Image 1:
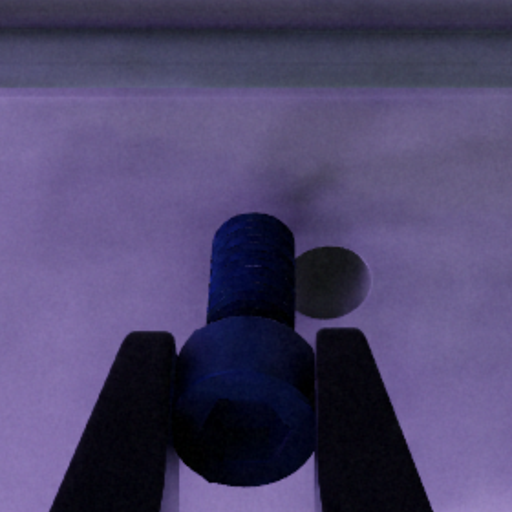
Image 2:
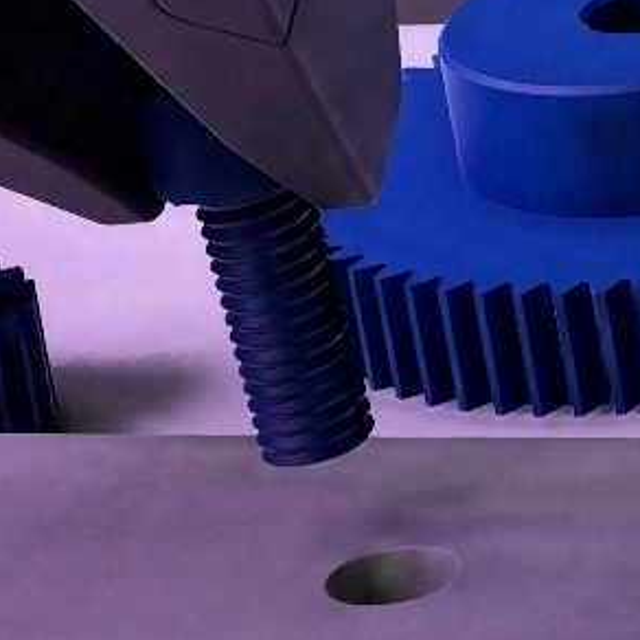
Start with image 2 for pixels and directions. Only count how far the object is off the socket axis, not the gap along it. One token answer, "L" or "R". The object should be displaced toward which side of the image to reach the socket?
R
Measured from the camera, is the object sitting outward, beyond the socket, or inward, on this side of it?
Outward
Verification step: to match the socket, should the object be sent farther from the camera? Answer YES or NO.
NO
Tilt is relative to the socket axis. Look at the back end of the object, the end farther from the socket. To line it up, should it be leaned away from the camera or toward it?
Toward it
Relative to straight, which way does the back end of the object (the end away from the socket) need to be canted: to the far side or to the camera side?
Camera side
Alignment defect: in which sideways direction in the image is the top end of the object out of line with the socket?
Left
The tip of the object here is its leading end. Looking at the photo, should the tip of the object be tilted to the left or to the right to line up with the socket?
To the left.
